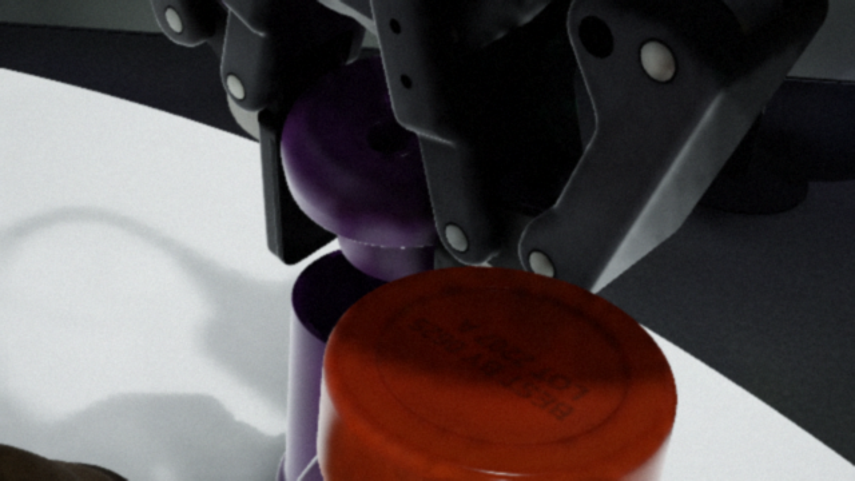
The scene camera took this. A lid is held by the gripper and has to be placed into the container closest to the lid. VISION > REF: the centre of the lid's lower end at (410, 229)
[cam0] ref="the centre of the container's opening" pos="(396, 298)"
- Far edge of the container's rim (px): (401, 246)
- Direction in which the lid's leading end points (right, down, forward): [0.03, 0.70, 0.71]
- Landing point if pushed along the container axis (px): (404, 296)

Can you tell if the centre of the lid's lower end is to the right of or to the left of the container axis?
Right

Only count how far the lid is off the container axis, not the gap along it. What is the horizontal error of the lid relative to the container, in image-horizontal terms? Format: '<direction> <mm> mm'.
right 1.5 mm

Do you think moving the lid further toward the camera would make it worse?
No

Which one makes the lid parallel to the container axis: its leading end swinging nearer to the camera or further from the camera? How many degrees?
Nearer, 13.1°

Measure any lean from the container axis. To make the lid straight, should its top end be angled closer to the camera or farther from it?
It should be angled farther from the camera.

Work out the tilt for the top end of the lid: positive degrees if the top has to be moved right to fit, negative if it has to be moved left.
+6.1°

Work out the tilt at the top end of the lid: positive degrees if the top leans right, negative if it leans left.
-6.1°
